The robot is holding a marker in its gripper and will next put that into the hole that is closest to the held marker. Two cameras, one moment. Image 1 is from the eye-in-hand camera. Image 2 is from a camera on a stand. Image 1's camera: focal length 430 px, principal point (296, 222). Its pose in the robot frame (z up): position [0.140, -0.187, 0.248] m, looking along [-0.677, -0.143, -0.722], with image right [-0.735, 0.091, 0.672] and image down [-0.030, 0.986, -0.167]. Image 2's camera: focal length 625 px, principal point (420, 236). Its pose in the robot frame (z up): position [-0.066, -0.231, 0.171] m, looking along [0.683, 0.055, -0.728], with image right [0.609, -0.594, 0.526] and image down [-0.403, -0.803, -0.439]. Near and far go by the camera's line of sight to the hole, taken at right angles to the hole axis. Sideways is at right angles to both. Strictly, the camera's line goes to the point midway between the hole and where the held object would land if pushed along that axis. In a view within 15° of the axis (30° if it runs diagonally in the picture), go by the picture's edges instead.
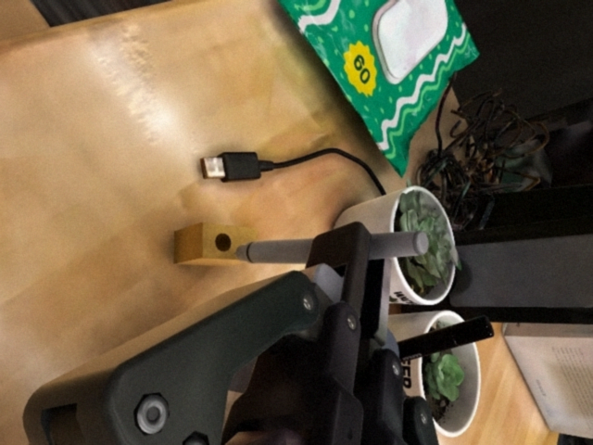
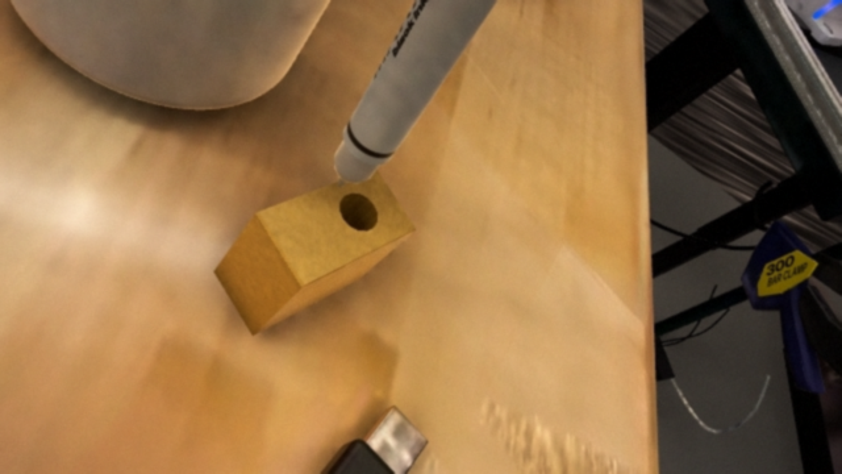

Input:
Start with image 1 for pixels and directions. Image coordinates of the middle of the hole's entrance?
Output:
(223, 242)
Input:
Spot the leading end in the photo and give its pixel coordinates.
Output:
(234, 253)
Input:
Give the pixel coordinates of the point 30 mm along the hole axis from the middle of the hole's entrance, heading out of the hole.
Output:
(259, 233)
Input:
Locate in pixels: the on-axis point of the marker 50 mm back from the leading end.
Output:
(305, 249)
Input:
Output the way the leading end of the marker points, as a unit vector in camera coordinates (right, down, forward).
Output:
[-0.69, 0.08, 0.71]
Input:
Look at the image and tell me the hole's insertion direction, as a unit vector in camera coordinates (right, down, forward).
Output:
[-0.67, 0.17, 0.72]
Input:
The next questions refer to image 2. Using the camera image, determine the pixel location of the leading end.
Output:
(339, 185)
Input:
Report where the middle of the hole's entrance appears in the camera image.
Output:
(359, 211)
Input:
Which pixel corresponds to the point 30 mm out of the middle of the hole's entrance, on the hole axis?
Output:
(433, 135)
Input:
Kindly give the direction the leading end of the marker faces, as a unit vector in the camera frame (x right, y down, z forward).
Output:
[-0.46, 0.50, 0.74]
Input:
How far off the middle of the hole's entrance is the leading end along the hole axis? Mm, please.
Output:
4.1 mm
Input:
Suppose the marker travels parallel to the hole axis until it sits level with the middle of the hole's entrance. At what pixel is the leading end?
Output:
(331, 194)
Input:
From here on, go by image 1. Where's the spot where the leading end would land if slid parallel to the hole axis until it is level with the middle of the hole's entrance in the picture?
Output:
(229, 254)
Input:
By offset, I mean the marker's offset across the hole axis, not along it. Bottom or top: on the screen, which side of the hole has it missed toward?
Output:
bottom
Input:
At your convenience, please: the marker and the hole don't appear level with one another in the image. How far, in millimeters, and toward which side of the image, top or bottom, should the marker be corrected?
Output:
Toward the top, 6.7 mm
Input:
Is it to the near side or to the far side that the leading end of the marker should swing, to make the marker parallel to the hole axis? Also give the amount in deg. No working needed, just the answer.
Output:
Far side, 1°
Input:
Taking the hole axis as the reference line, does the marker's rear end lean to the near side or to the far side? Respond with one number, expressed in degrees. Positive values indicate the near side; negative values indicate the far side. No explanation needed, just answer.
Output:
-1
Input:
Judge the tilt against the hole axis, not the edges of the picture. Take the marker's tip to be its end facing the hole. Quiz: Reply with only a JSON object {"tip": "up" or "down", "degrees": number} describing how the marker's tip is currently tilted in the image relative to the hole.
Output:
{"tip": "up", "degrees": 5}
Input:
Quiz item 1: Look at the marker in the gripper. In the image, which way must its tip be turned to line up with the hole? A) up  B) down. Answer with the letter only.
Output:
B
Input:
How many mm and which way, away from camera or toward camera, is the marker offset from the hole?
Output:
2.2 mm away from the camera.
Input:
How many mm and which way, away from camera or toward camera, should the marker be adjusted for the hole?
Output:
2.2 mm toward the camera.
